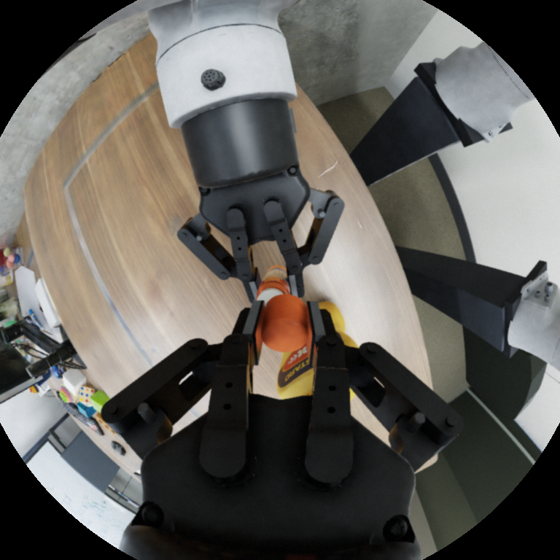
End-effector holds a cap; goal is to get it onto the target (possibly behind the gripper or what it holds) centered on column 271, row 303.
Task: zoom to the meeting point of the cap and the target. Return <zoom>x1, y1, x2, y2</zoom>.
<zoom>230, 270, 340, 380</zoom>
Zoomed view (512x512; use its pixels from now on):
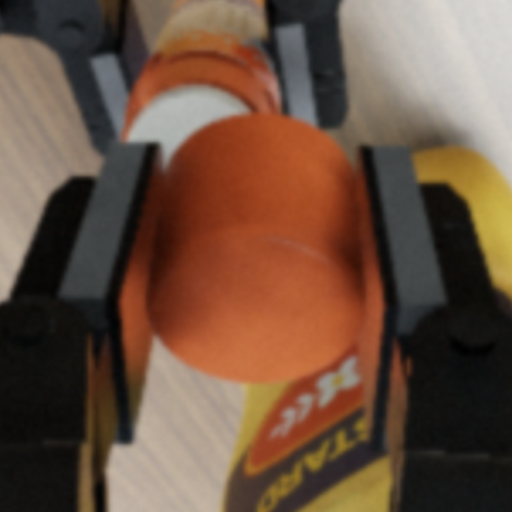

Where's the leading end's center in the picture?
(259, 193)

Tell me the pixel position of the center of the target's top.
(194, 157)

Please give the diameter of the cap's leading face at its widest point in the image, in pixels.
194 px

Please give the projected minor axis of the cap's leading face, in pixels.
152 px

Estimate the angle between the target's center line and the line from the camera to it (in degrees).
20°

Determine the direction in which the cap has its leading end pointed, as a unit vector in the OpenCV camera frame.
[0.04, -0.50, 0.87]

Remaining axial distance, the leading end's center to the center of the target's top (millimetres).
19.5 mm

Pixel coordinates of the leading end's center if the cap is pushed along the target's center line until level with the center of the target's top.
(262, 148)

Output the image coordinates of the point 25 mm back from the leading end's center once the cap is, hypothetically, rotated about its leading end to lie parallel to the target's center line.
(254, 269)

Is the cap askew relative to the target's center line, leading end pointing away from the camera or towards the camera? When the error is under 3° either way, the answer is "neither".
towards

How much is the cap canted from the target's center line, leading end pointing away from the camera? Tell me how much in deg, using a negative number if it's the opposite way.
-17

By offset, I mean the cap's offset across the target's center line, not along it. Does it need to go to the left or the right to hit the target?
left

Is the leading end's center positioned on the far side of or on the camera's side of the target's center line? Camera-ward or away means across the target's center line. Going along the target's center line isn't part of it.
camera's side

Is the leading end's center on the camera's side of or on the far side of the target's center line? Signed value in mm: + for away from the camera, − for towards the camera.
-3.3
